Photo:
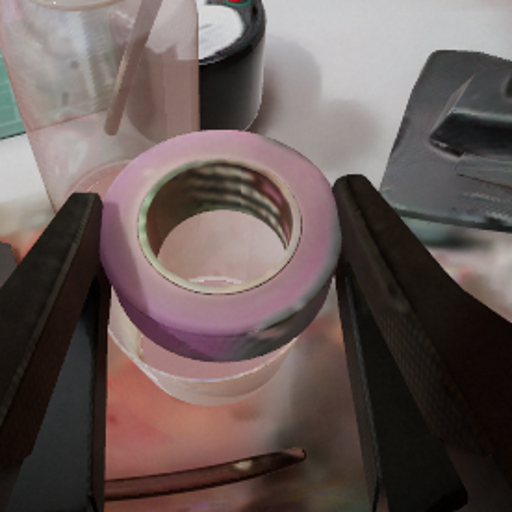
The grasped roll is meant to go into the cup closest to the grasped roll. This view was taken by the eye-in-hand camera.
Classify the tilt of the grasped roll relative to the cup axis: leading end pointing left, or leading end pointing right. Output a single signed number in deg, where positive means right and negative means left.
0
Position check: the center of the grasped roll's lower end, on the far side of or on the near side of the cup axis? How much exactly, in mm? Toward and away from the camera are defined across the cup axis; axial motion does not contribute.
Near side, 10.0 mm
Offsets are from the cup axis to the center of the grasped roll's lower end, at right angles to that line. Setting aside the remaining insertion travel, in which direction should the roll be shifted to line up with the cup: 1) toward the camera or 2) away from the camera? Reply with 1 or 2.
2
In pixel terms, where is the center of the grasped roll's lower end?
[222, 262]
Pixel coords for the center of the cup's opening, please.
[204, 281]
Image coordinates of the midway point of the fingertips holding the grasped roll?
[218, 206]
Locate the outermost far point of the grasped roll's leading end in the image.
[213, 177]
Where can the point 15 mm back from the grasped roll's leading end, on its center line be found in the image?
[219, 227]
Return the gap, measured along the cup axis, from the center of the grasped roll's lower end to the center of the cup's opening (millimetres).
32.4 mm
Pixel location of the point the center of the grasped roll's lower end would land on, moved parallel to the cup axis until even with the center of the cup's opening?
[224, 315]
